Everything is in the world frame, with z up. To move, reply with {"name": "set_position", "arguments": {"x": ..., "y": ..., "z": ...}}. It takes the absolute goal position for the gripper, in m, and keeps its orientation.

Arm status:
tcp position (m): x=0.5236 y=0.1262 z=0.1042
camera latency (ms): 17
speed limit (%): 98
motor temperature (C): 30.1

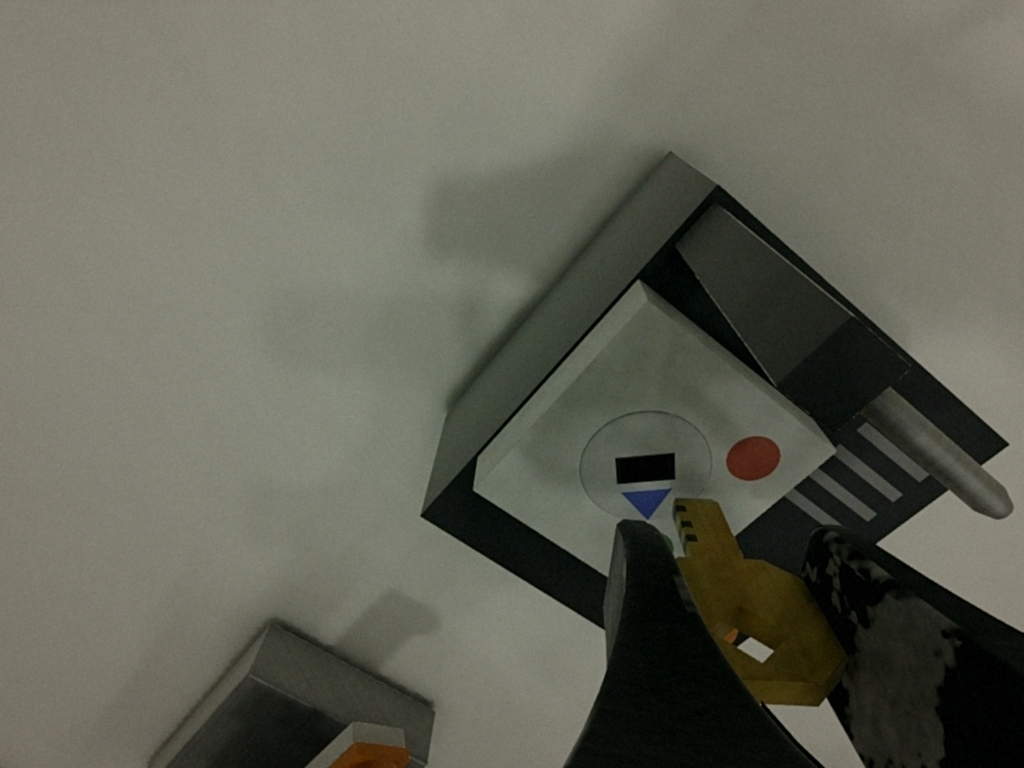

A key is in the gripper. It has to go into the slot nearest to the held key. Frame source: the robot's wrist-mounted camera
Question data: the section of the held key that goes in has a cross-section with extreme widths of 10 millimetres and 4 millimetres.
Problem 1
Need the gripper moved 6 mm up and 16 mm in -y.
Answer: {"name": "set_position", "arguments": {"x": 0.5236, "y": 0.1102, "z": 0.1102}}
